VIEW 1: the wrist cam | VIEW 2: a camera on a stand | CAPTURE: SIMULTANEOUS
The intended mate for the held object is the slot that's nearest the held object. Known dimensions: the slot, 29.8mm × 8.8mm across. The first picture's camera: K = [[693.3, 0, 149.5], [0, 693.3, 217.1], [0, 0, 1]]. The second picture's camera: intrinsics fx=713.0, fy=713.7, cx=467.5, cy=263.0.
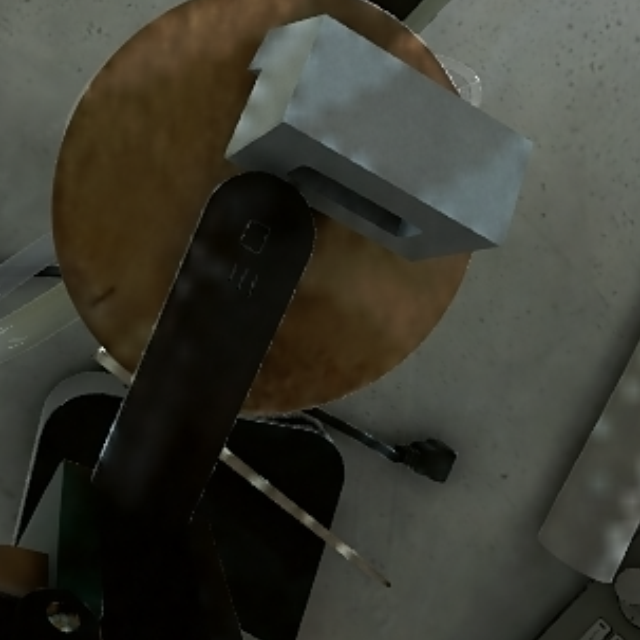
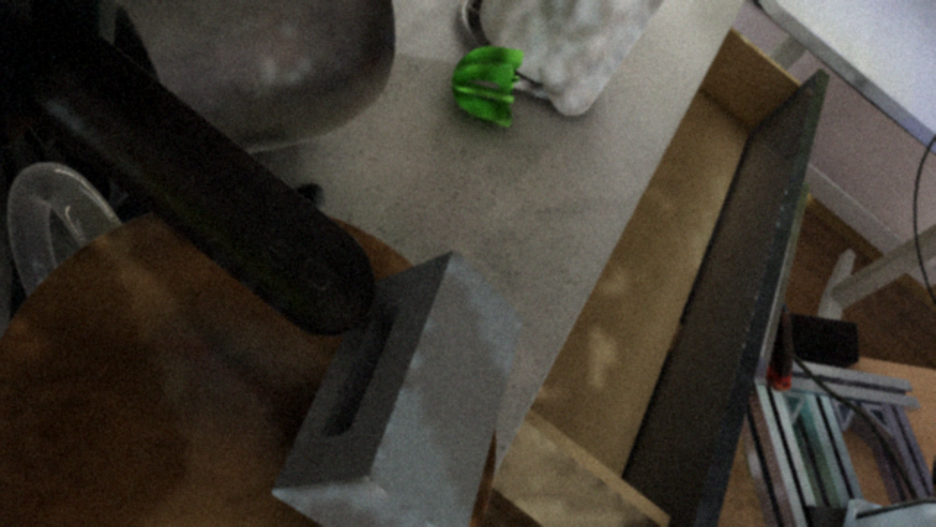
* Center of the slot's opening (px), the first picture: [354, 202]
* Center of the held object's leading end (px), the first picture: [281, 179]
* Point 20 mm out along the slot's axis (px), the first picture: [322, 291]
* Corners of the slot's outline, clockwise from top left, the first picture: [284, 173], [305, 163], [427, 232], [400, 238]
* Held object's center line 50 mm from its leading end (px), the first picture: [181, 405]
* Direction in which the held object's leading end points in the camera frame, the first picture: [0.42, -0.88, 0.22]
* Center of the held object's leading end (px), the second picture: [367, 312]
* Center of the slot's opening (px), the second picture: [362, 367]
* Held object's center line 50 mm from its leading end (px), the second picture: [164, 148]
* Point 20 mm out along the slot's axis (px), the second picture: [284, 305]
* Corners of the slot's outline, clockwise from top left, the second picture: [374, 313], [402, 302], [348, 433], [318, 439]
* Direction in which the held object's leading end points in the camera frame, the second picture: [0.67, 0.62, 0.42]
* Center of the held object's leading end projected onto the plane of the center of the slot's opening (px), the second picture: [370, 315]
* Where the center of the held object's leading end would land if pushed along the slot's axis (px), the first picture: [282, 175]
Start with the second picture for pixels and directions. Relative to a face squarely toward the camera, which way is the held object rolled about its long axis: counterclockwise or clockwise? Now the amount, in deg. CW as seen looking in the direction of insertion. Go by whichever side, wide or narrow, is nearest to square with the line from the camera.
Counterclockwise, 36°
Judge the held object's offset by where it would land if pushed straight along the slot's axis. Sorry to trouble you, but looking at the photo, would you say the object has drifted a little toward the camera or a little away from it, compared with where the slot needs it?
away
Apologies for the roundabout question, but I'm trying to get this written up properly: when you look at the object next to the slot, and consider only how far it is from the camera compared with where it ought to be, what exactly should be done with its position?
Move it closer to the camera
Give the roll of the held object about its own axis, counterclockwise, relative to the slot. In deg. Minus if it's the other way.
0
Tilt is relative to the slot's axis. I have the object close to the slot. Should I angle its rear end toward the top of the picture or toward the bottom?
Top
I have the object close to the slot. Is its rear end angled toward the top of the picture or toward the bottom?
Bottom
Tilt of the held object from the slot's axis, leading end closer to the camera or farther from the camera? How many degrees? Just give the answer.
Closer, 3°
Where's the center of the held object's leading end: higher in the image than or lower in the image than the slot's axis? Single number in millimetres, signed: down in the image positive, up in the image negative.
-9
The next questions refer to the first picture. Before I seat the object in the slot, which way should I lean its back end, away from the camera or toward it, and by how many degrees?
Toward the camera, by 3 degrees.
